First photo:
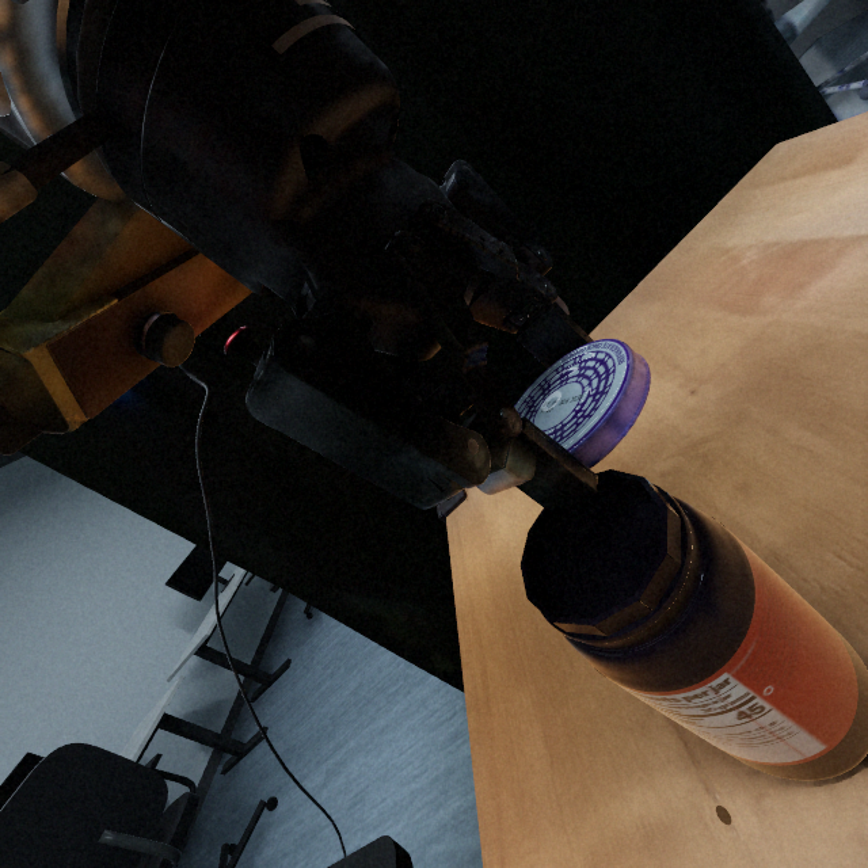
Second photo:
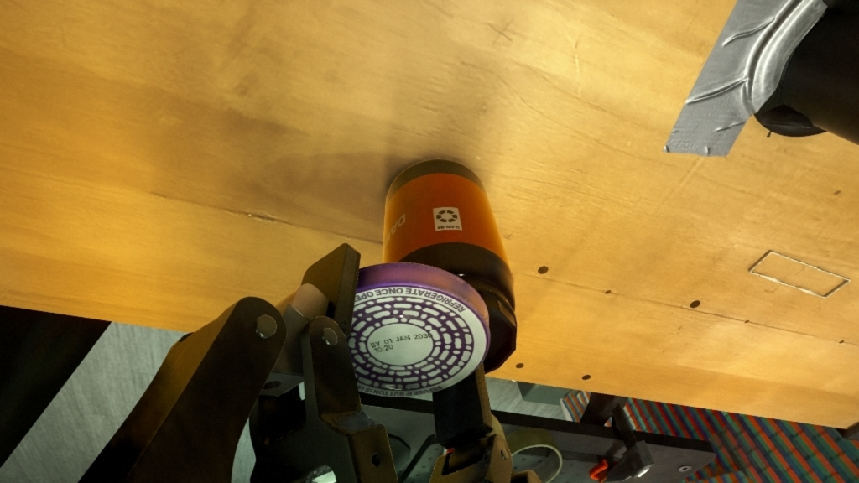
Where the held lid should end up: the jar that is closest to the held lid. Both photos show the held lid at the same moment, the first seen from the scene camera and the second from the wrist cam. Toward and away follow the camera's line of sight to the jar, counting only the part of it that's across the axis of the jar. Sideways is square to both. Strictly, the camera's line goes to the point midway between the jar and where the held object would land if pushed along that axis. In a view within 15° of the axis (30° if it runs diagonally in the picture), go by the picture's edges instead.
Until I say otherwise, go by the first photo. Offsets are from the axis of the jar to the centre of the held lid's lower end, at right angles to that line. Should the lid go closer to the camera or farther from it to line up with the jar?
Closer
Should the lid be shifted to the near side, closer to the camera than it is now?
Yes
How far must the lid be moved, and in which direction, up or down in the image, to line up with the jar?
32 mm down
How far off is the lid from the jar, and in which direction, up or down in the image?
32 mm up
